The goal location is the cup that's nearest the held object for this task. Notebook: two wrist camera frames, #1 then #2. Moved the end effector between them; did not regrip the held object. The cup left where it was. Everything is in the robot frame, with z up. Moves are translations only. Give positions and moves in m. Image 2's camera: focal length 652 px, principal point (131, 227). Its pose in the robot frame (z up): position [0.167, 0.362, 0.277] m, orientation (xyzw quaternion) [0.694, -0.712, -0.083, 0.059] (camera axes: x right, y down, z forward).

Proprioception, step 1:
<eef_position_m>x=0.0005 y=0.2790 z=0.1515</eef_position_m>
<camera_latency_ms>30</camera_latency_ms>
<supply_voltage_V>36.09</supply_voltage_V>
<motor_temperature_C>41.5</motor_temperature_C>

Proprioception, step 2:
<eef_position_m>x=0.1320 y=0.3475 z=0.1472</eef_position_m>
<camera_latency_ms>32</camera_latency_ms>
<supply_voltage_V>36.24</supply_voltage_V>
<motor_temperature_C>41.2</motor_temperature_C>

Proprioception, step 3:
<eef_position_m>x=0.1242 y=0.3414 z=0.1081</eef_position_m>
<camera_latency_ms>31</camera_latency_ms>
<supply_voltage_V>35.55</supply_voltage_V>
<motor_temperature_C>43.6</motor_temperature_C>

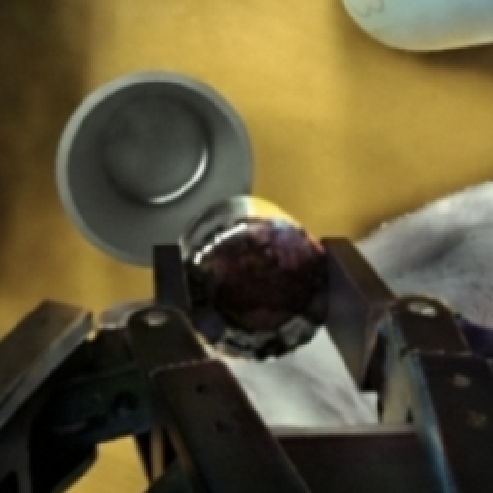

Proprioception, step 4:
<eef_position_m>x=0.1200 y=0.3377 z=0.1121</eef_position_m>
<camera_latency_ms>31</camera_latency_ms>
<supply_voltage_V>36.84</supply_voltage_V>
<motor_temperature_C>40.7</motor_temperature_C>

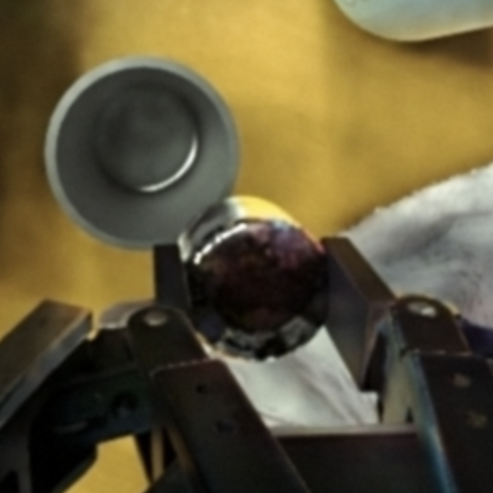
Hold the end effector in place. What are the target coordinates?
x=0.1200 y=0.3377 z=0.1121

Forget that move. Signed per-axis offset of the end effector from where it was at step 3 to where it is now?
x=-0.0042 y=-0.0037 z=0.0040
